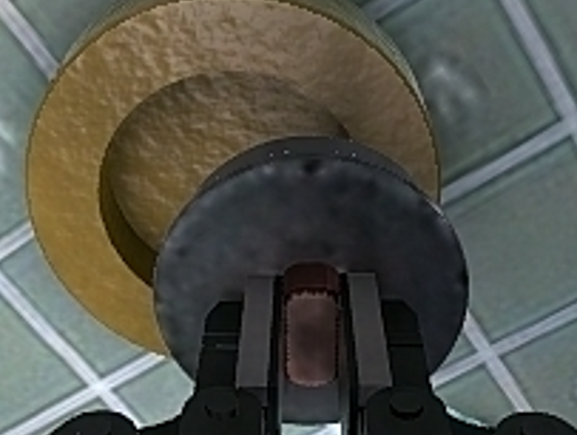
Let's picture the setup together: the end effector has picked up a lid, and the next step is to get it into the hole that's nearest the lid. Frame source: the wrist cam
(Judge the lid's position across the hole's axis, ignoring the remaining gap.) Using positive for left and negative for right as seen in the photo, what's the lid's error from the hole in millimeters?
-17 mm
